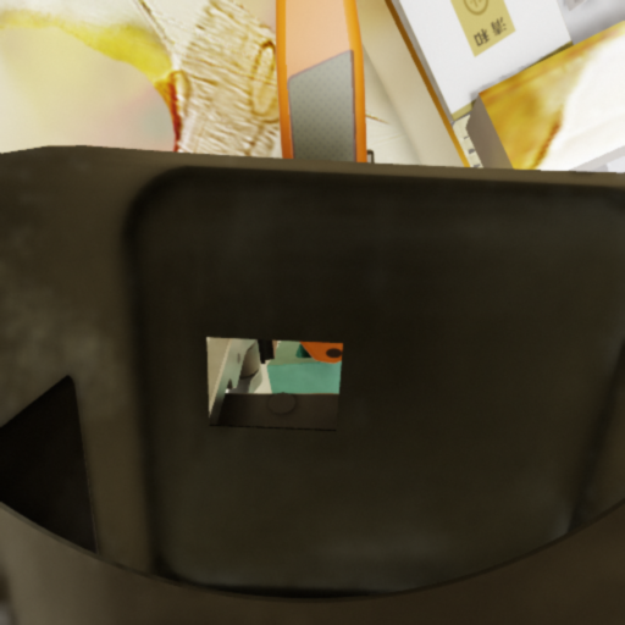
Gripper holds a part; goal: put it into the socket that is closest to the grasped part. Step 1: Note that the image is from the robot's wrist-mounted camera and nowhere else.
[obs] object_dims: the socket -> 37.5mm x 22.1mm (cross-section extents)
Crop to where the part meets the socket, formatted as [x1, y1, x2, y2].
[60, 60, 450, 450]
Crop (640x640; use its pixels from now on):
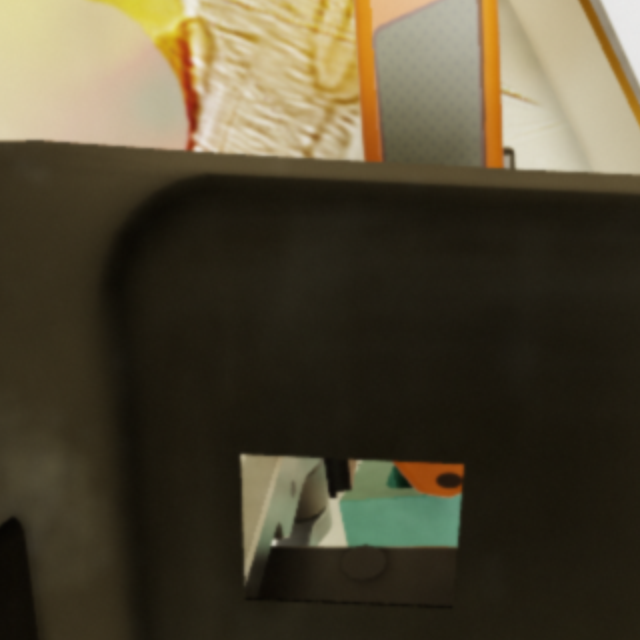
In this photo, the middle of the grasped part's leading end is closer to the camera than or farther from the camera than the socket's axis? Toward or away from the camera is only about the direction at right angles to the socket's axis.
Closer
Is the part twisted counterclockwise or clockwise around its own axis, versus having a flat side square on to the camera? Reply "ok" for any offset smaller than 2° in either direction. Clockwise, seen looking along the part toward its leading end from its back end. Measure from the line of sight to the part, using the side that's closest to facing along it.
Clockwise
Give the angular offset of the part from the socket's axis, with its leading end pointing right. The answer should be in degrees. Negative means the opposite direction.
-5
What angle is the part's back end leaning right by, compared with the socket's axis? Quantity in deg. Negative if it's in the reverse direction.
+5
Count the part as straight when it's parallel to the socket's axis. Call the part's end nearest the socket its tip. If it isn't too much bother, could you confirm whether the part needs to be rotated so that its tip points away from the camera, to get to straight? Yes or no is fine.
No
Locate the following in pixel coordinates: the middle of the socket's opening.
(447, 470)
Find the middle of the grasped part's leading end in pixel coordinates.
(443, 485)
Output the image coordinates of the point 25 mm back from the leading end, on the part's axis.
(440, 409)
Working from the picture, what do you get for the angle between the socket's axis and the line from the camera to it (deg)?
66
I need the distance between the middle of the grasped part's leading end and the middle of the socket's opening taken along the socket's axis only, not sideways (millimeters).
4.0
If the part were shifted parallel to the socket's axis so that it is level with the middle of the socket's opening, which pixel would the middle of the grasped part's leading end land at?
(445, 497)
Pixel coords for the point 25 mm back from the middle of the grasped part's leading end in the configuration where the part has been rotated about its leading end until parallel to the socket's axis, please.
(431, 403)
